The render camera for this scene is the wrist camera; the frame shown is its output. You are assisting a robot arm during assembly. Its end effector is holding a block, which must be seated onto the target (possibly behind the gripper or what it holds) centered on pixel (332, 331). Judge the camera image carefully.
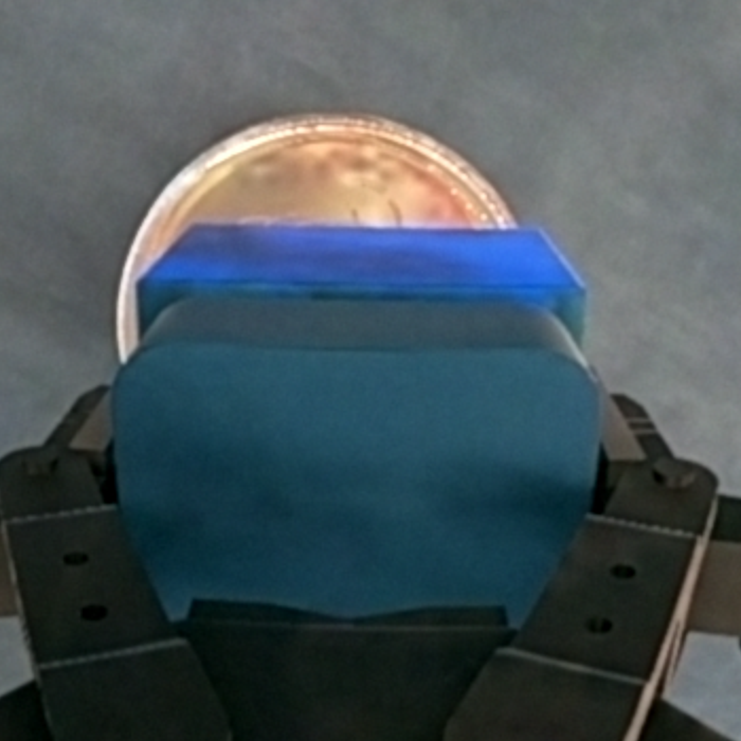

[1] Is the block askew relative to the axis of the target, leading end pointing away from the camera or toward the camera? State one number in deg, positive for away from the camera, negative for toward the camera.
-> -1
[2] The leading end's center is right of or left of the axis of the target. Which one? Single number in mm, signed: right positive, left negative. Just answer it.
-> +1
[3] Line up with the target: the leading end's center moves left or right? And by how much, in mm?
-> left, 1 mm
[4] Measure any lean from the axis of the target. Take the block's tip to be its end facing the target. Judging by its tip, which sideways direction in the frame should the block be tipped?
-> Left
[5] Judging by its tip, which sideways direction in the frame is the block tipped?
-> Right
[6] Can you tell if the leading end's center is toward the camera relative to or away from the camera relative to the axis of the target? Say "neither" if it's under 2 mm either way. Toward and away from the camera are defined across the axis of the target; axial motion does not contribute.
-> away
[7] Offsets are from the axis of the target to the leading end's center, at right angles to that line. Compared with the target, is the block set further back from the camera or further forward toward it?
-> Further back
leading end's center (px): (362, 393)
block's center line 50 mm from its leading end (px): (354, 536)
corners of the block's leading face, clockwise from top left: (188, 222), (543, 228), (520, 539), (201, 531)
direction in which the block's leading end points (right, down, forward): [0.04, -0.16, 0.99]
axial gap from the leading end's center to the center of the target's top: 12 mm
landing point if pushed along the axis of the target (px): (355, 373)
